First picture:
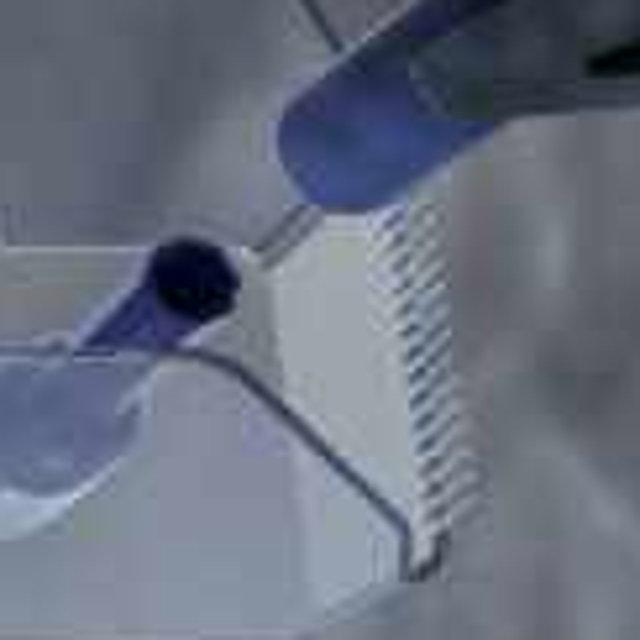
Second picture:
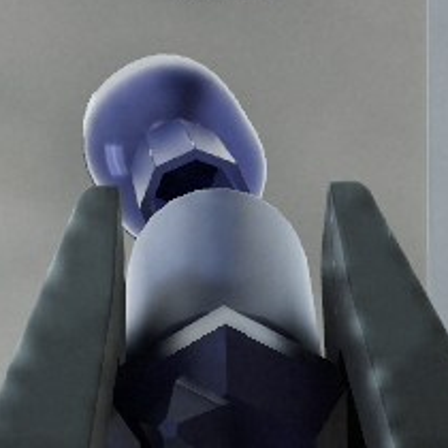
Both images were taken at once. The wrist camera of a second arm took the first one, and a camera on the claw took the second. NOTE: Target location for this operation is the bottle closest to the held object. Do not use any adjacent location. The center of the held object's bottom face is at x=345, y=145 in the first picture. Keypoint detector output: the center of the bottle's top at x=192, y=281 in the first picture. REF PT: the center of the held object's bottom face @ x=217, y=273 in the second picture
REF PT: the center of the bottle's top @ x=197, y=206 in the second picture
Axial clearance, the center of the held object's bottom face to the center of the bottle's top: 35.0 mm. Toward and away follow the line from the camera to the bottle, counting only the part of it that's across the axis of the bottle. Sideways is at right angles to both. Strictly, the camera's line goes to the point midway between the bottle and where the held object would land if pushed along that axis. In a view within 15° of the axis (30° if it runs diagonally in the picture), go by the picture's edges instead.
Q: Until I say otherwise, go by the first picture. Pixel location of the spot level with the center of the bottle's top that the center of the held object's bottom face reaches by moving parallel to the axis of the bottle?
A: x=203, y=281
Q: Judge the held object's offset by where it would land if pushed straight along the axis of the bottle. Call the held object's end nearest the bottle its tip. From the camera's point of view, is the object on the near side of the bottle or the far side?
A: The far side.
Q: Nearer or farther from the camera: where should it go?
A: nearer
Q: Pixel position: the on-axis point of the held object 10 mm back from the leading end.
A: x=402, y=103
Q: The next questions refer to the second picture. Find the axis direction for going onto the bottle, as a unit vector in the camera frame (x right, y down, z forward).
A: [-0.09, -0.07, 0.99]
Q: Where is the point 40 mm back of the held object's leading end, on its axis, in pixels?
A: x=225, y=412
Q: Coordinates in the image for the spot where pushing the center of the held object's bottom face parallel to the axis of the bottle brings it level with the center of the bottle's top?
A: x=197, y=219
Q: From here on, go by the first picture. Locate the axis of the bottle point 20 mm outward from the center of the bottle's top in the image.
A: x=267, y=208
